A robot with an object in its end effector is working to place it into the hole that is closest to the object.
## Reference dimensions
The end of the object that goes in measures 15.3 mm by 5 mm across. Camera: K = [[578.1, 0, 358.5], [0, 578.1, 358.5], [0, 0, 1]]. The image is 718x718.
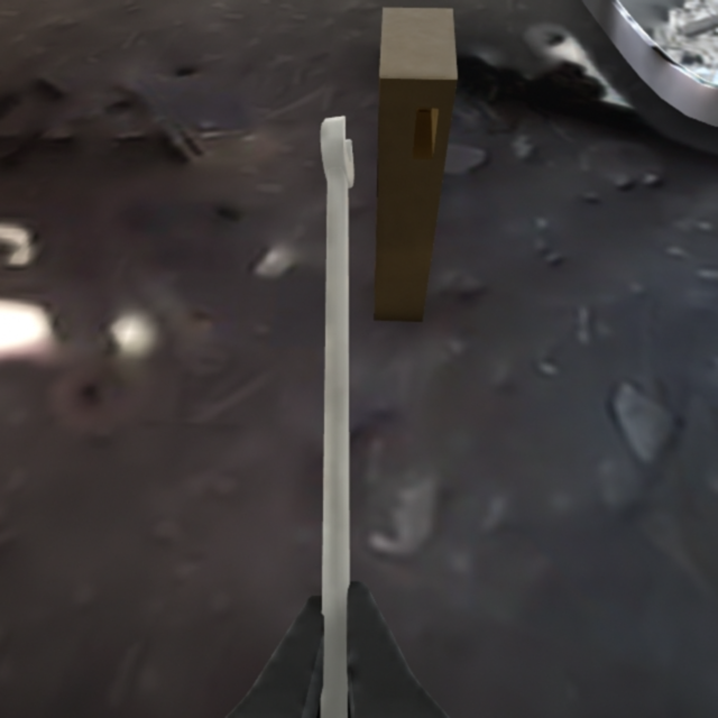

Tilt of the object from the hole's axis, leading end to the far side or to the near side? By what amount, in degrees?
near side, 10°
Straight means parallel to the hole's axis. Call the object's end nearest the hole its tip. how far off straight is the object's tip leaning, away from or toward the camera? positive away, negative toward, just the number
-10°
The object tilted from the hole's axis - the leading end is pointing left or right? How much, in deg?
left, 3°
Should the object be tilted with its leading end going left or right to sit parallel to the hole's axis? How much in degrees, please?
right, 3°
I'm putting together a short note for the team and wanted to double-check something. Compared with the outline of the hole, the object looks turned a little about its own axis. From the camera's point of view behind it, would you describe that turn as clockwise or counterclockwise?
Counterclockwise
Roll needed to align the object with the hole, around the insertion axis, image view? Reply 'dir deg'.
cw 9
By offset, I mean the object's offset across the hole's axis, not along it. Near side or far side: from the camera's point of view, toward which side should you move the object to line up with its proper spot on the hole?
Far side
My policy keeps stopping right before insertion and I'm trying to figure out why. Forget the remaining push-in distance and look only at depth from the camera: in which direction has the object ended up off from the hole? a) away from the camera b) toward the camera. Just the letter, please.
b
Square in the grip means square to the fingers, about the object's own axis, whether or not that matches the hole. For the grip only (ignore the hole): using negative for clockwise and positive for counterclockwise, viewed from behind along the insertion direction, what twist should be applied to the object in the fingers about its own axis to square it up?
-10°
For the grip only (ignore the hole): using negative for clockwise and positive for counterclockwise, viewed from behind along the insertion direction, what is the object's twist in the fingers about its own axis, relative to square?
10°
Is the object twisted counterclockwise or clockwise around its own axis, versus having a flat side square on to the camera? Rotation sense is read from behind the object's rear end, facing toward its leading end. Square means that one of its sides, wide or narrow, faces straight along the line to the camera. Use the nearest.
counterclockwise
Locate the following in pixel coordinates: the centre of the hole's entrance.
(425, 134)
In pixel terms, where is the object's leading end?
(338, 129)
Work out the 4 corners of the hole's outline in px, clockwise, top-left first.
(416, 108), (438, 108), (432, 159), (412, 159)
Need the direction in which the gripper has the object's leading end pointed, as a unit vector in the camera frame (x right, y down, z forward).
[-0.01, -0.93, 0.37]
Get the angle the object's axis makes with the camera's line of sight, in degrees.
47°
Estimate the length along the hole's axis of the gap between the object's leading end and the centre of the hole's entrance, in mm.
14 mm
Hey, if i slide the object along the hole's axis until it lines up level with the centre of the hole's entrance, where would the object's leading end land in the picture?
(341, 93)
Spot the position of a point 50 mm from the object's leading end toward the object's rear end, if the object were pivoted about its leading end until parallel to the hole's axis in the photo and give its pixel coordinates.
(320, 294)
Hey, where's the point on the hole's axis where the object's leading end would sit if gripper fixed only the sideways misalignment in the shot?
(425, 171)
